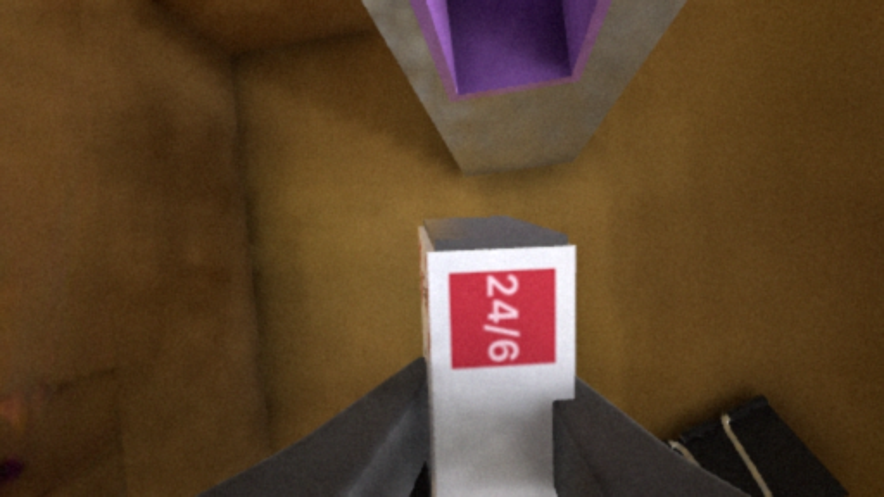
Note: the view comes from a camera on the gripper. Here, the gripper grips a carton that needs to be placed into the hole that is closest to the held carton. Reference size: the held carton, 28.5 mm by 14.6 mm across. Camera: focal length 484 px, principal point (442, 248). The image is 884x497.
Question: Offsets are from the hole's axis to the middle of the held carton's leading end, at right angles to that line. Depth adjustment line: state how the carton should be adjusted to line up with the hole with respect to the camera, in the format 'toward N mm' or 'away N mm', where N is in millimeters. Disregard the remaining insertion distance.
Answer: toward 3.6 mm
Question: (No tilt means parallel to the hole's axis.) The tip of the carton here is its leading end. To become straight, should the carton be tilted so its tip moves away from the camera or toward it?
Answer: It should be tilted so its tip moves away from the camera.
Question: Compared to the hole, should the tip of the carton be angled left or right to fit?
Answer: Left.
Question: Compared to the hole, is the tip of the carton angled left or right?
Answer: Right.
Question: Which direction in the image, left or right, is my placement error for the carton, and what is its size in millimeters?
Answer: Left, 6.9 mm
